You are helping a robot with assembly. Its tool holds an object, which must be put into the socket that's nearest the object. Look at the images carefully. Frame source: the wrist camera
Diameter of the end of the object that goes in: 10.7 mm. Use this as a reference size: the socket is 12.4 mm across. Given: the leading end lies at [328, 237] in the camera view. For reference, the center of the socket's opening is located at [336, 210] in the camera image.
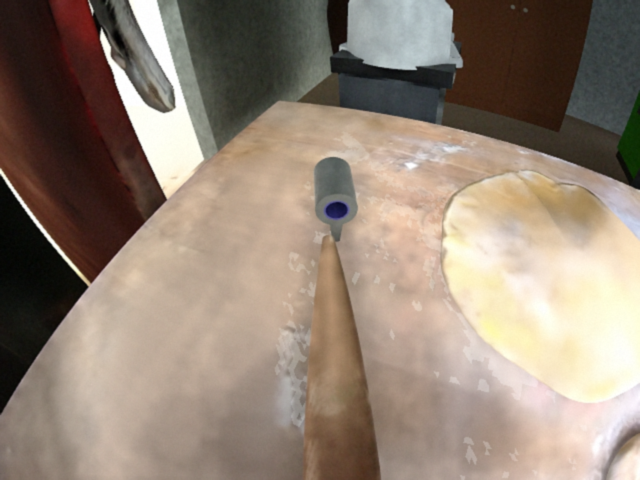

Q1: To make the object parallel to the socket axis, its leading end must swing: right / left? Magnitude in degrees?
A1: left, 1°

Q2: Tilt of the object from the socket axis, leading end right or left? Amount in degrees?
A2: right, 1°

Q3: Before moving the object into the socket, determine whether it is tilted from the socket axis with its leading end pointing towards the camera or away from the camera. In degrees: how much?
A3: away, 2°

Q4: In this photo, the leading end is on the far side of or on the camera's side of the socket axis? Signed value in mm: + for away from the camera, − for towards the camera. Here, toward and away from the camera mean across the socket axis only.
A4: 2.7

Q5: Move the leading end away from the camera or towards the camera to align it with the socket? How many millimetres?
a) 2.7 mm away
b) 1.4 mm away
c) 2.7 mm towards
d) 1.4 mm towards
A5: c

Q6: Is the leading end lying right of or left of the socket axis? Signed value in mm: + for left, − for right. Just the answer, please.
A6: 6.0
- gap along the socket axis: 17.2 mm
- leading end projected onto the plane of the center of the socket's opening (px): [326, 214]
